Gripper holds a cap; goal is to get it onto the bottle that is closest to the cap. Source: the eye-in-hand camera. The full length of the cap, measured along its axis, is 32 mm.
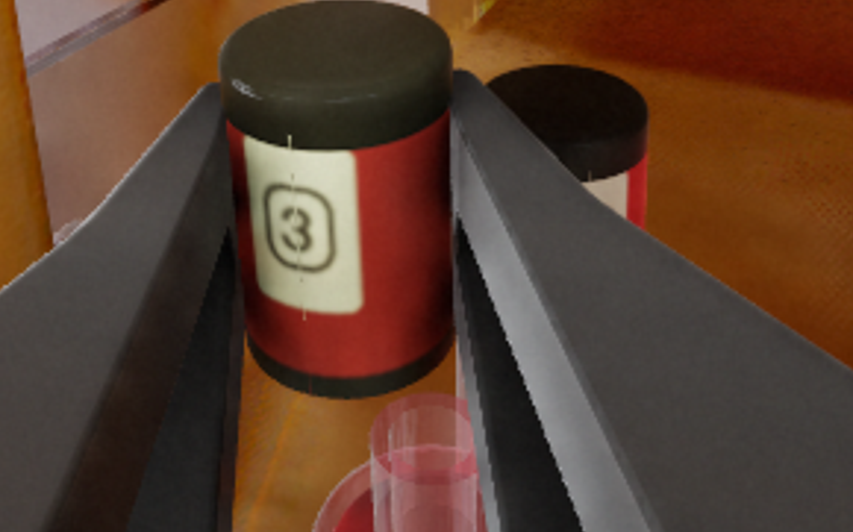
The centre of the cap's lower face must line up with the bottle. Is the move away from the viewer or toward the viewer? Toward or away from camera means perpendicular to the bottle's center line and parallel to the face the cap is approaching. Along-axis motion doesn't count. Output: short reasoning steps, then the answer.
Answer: Lower end at (351, 322), bottle at (431, 436)
Gap along the axis ≈ 13.8 mm
Pushed straight on, it lands at (357, 431)
Its miss has a component of 7.6 px away from the viewer
Scale that way ≈ 7.12 px/mm
Offset = 7.6 / 7.12 = 1.1 mm
Final answer: toward
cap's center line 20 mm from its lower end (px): (340, 151)
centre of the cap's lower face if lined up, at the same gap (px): (427, 327)
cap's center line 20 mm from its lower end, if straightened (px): (340, 150)
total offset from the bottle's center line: 7.8 mm
